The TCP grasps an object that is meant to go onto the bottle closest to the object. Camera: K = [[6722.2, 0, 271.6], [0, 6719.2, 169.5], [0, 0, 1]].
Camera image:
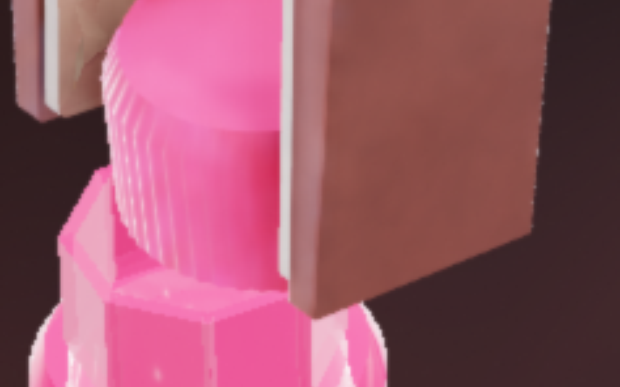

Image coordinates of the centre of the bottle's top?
(201, 229)
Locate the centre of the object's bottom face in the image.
(291, 181)
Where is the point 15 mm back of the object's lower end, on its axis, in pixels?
(276, 43)
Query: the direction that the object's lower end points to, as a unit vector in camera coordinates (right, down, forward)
[0.09, 0.79, 0.61]
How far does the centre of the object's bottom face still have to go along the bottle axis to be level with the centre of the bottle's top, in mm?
6 mm
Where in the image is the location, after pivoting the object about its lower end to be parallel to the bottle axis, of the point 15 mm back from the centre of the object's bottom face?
(286, 47)
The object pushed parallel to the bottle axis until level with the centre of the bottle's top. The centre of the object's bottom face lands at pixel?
(292, 237)
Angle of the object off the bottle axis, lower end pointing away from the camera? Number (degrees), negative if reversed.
-2
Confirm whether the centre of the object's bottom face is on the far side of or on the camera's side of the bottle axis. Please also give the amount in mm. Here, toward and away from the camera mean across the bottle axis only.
camera's side, 2 mm
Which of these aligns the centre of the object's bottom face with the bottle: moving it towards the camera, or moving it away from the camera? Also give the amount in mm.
away, 2 mm
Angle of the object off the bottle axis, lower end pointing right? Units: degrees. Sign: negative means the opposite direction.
3
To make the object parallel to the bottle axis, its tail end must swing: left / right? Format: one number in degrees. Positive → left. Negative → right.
-3
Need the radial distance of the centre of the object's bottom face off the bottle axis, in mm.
8 mm
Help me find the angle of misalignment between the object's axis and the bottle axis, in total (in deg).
4°
